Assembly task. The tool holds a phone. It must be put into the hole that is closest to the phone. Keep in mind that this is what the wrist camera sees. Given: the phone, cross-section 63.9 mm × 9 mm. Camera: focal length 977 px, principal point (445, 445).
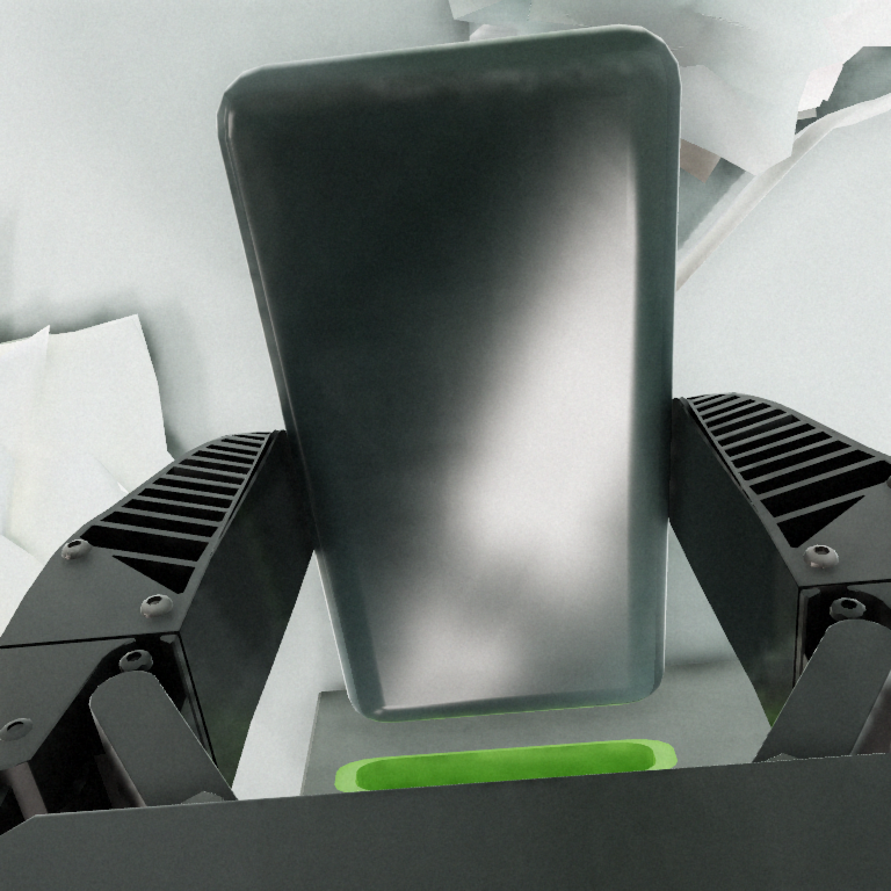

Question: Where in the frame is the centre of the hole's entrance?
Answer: (504, 766)

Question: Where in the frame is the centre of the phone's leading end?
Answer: (507, 705)

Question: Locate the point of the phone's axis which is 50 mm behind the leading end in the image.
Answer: (488, 517)

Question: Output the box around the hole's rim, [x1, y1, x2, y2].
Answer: [355, 742, 653, 790]

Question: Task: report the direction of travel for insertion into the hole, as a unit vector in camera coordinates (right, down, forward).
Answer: [0.09, 0.92, 0.39]

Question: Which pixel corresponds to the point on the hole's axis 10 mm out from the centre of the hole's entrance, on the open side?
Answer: (501, 729)

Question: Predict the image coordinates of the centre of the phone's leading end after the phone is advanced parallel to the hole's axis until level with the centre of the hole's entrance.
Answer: (512, 773)

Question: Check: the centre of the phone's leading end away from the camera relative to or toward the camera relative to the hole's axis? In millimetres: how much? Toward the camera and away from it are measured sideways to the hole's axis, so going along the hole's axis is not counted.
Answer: toward, 2.5 mm

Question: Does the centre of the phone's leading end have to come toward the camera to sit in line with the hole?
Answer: no

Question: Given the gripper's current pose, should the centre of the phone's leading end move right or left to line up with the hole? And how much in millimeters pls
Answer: left, 1.6 mm

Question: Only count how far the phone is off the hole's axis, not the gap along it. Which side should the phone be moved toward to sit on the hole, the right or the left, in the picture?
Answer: left

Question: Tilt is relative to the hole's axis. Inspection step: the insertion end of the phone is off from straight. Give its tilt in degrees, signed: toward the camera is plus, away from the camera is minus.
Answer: -11°

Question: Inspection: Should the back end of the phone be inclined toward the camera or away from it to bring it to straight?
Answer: The back end should be inclined 11° away from the camera.

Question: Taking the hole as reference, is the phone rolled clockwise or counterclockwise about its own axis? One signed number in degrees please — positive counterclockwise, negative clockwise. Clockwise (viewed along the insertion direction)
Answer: -1

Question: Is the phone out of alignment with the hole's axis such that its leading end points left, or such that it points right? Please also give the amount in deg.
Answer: right, 1°
